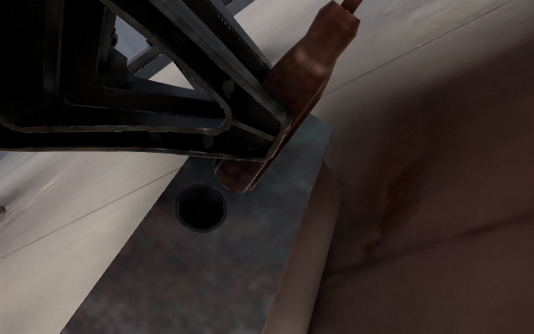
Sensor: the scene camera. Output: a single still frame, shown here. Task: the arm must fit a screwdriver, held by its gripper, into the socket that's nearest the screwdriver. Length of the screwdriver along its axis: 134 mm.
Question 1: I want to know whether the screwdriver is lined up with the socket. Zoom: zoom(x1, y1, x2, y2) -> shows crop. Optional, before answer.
zoom(120, 50, 350, 280)
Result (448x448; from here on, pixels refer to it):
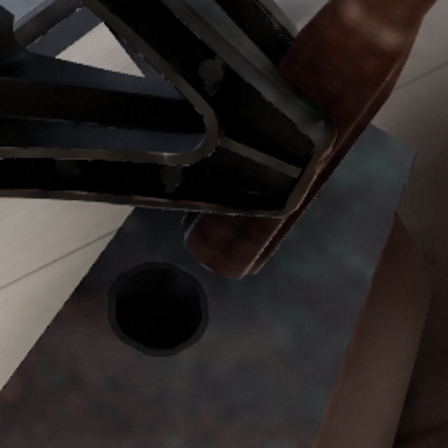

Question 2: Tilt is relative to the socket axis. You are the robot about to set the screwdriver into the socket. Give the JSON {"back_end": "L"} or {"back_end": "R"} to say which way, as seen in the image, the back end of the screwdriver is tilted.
{"back_end": "R"}

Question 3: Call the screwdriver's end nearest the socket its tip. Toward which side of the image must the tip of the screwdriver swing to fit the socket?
Right

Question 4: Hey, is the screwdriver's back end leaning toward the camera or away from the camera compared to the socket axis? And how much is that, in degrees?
Away, 20°

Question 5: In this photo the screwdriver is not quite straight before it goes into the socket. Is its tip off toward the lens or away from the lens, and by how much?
Toward the lens, 20°

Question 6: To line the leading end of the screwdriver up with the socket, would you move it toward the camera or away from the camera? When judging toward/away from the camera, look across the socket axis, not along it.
Toward

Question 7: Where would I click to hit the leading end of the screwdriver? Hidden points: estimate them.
(215, 253)

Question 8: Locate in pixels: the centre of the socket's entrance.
(159, 307)

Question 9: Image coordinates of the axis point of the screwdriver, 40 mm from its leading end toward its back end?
(364, 35)

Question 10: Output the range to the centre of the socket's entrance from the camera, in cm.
11.0 cm

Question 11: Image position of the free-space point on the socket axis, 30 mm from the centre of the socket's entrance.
(203, 212)

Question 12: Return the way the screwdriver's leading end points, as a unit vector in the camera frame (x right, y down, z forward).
[-0.52, 0.69, 0.51]

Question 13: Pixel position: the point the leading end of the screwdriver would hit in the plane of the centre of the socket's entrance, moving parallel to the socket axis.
(191, 296)

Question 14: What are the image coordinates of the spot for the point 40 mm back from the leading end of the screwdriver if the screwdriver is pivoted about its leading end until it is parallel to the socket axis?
(315, 69)
